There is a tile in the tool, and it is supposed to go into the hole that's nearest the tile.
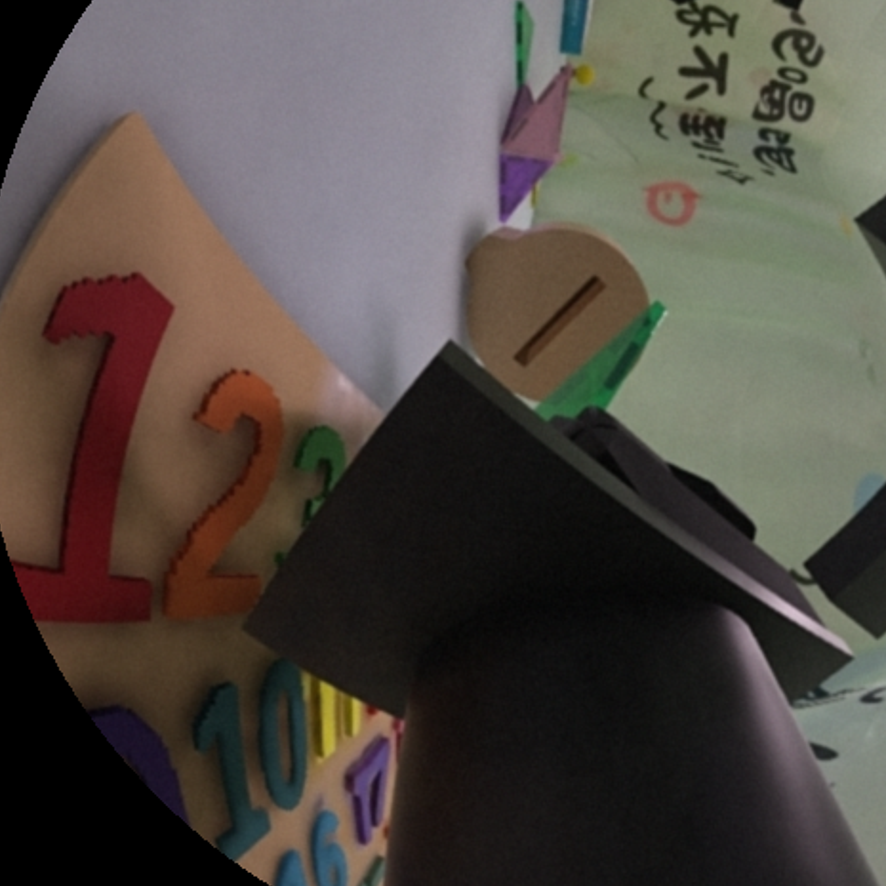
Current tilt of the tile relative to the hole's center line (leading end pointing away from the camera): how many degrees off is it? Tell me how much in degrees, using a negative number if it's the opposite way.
-2
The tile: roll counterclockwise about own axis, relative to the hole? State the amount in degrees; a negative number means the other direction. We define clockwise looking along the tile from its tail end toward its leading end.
-1
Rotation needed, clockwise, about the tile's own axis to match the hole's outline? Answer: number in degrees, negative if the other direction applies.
-1
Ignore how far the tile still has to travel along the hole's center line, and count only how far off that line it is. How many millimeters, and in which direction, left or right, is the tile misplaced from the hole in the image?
19.9 mm, right
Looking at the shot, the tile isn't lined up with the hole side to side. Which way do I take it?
Left
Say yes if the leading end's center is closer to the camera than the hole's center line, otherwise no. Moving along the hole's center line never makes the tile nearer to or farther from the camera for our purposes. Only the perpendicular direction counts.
Yes
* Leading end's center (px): [596, 361]
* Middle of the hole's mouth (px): [557, 322]
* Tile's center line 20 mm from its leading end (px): [595, 385]
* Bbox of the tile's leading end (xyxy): [534, 299, 665, 415]
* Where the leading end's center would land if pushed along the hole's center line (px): [590, 299]
